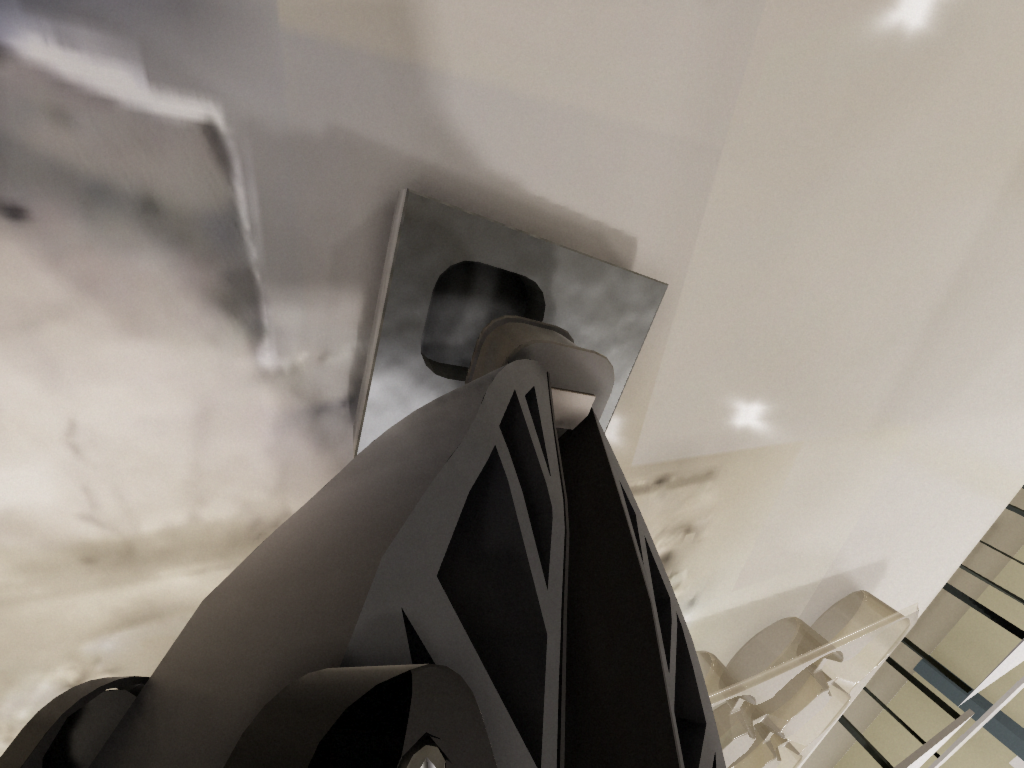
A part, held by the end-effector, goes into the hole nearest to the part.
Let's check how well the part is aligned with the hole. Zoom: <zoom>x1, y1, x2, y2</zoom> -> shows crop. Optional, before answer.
<zoom>350, 220, 610, 480</zoom>
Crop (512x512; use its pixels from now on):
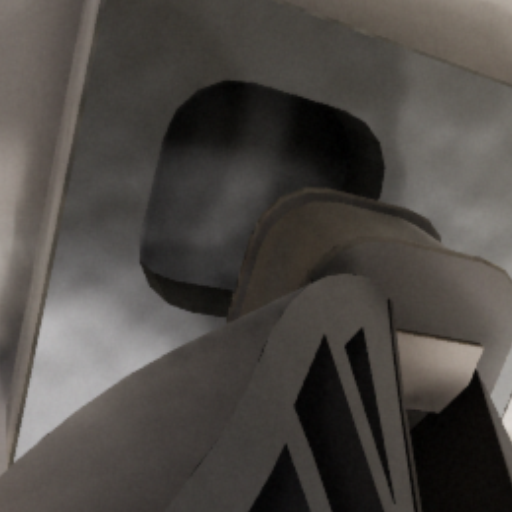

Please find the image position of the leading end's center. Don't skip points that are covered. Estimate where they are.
(335, 296)

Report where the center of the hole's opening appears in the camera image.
(266, 213)

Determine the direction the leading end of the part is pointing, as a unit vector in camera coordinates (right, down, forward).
[-0.32, -0.41, 0.86]

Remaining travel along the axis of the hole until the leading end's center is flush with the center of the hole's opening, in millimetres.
11.1 mm

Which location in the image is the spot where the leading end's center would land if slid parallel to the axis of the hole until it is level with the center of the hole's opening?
(305, 267)

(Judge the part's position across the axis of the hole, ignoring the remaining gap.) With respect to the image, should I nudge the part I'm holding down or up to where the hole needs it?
up

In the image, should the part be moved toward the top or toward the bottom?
Top

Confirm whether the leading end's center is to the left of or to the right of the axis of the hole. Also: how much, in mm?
5.5 mm right

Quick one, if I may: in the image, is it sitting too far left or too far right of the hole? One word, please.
right

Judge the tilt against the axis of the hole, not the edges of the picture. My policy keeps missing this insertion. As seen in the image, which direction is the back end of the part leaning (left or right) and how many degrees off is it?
Left, 3 degrees

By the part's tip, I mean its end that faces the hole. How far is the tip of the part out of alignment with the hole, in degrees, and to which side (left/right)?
3 degrees, right
